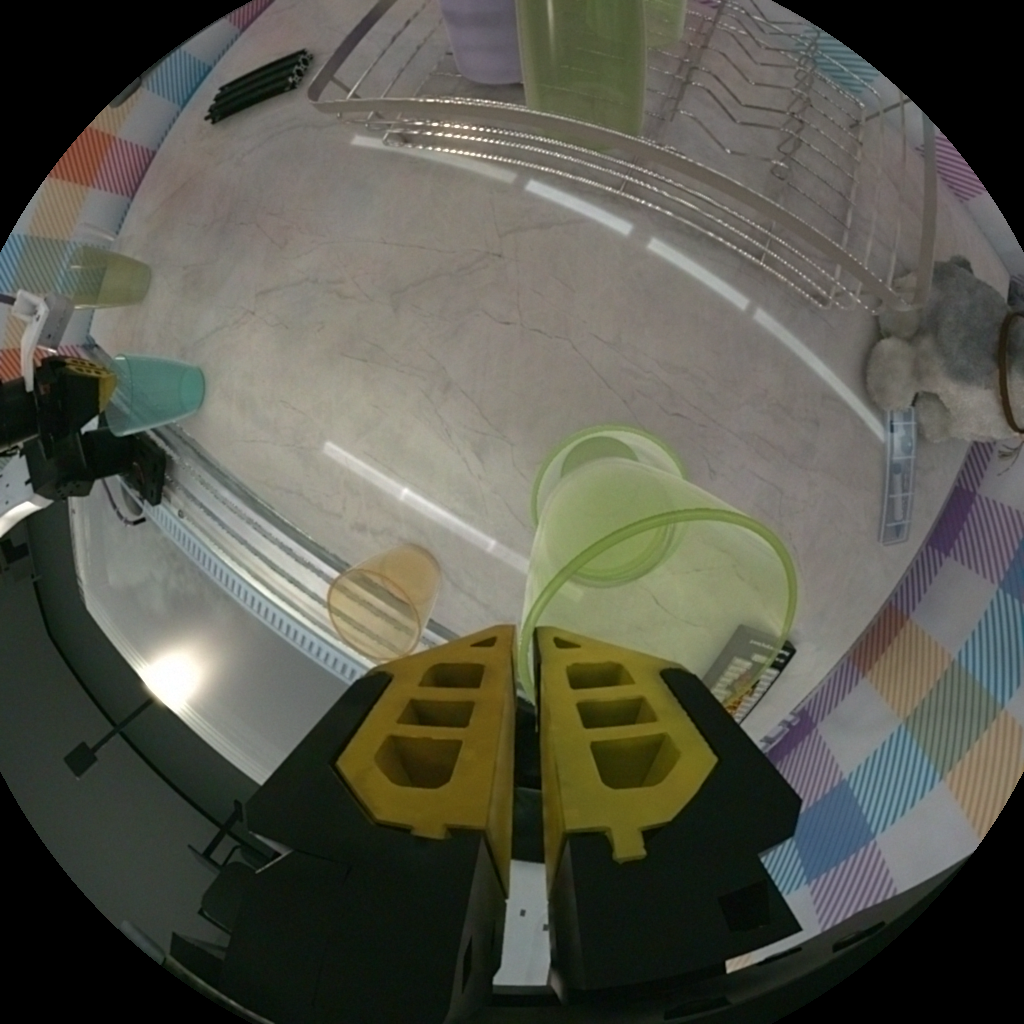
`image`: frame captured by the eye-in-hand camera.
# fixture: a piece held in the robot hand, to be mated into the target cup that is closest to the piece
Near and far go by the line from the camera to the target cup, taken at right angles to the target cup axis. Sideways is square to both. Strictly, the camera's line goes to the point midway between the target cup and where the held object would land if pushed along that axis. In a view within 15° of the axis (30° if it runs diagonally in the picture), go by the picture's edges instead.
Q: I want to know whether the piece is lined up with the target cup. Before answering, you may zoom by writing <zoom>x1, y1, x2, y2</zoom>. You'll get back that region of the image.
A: <zoom>400, 290, 820, 710</zoom>
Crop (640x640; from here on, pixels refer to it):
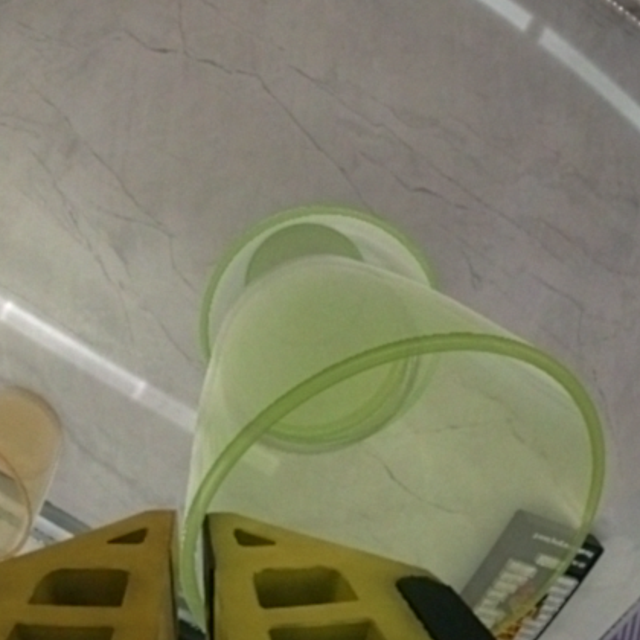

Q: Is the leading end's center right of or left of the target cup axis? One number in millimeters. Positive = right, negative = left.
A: -5

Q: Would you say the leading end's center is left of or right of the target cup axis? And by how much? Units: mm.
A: left, 5 mm
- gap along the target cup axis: 37 mm

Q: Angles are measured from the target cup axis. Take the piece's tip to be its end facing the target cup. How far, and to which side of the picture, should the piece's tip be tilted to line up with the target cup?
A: 5° to the right

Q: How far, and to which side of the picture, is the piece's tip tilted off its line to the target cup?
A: 5° to the left
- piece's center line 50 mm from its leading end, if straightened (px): (334, 426)
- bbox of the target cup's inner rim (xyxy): [207, 214, 438, 441]
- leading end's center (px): (314, 349)

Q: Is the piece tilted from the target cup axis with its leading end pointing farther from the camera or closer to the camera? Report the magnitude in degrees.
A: closer, 9°

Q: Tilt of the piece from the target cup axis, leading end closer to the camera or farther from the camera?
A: closer
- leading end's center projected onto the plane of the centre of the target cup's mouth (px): (305, 317)

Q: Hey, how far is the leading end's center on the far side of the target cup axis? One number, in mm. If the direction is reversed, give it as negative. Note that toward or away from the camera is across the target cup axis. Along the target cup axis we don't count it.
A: -7

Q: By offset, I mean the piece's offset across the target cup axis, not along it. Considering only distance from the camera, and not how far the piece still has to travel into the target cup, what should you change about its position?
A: Move it farther from the camera
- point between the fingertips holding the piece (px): (192, 536)
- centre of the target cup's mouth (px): (325, 333)
